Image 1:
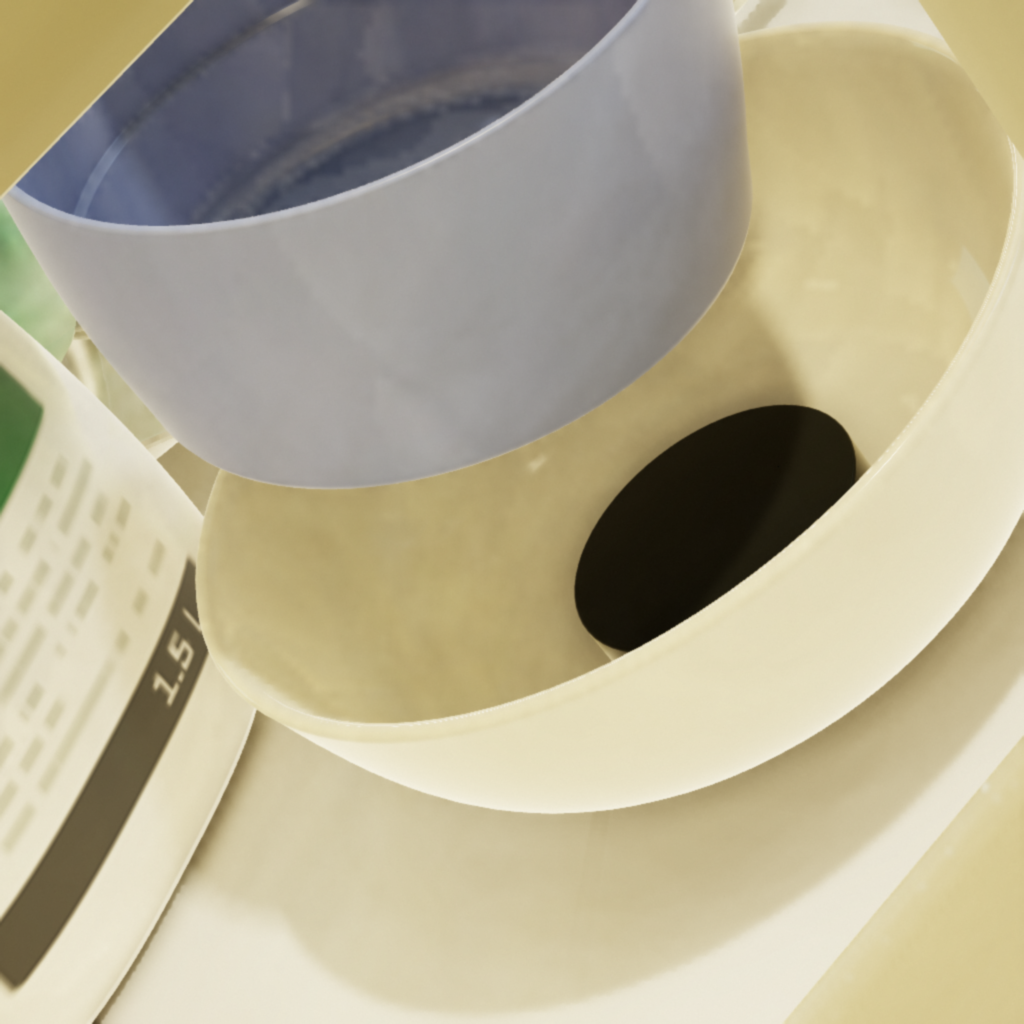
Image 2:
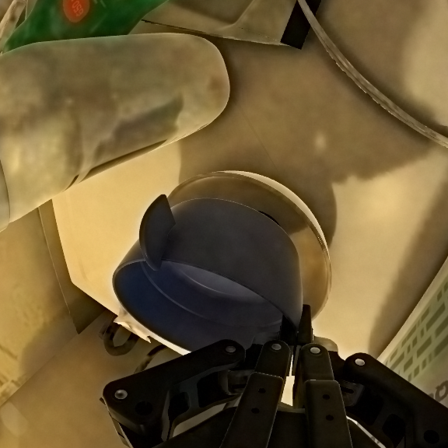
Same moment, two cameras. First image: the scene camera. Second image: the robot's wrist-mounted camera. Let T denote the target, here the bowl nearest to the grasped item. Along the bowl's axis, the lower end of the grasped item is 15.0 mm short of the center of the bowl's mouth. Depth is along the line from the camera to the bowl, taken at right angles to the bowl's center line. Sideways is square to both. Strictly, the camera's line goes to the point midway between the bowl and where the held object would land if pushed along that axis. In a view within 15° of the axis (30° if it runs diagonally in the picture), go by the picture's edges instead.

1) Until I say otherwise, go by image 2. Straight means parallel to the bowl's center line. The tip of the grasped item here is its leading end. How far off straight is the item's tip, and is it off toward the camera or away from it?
6°, toward the camera

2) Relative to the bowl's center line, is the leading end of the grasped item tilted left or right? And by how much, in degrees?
14° left

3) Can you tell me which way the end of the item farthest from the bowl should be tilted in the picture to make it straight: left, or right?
Left

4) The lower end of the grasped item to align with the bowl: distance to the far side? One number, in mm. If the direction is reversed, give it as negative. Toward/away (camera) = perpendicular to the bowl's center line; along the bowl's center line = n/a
+18
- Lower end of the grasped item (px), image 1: (446, 277)
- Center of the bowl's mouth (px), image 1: (589, 360)
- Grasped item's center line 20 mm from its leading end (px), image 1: (403, 170)
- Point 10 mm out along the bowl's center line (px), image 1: (551, 313)
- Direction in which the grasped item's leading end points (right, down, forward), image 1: [0.30, 0.72, 0.62]
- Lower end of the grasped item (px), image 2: (226, 254)
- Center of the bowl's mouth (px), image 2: (235, 266)
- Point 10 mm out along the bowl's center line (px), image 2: (229, 274)
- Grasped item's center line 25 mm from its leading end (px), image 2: (214, 285)
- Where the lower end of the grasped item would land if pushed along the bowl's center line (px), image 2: (235, 242)
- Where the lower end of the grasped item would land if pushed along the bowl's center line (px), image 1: (502, 346)

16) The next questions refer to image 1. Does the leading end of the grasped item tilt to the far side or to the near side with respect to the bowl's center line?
Far side

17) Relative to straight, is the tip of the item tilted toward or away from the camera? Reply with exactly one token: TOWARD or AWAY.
AWAY
